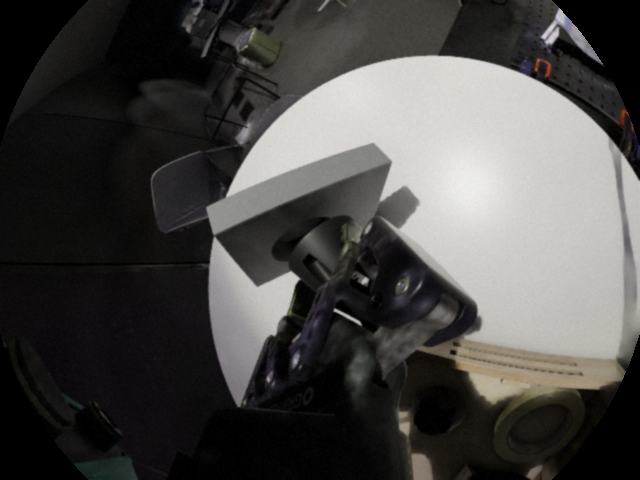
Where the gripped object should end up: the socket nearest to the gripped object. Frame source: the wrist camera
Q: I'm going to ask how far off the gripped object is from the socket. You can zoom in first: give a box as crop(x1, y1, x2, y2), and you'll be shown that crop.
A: crop(200, 110, 390, 300)
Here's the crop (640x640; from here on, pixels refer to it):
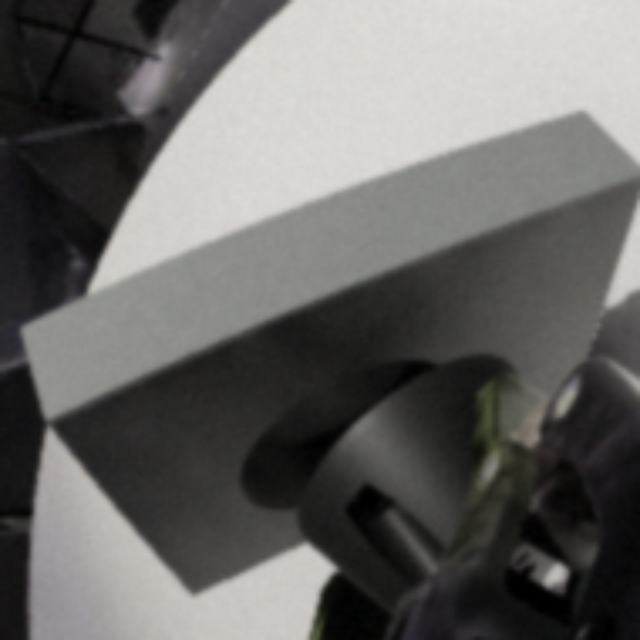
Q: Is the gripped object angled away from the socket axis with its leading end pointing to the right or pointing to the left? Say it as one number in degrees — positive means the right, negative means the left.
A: -8.2
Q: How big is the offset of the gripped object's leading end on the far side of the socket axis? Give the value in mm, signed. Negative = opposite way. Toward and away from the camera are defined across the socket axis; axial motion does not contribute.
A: -22.4
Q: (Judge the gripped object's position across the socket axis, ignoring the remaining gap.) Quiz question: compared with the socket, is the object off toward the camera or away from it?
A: Toward it
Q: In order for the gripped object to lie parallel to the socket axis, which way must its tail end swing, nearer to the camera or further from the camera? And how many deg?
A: Further, 1.1 degrees
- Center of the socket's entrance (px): (351, 441)
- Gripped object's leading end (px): (412, 457)
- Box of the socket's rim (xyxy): [240, 361, 455, 509]
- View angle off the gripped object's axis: 66.6 degrees
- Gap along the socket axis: 22.5 mm
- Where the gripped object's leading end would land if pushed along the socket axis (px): (369, 384)
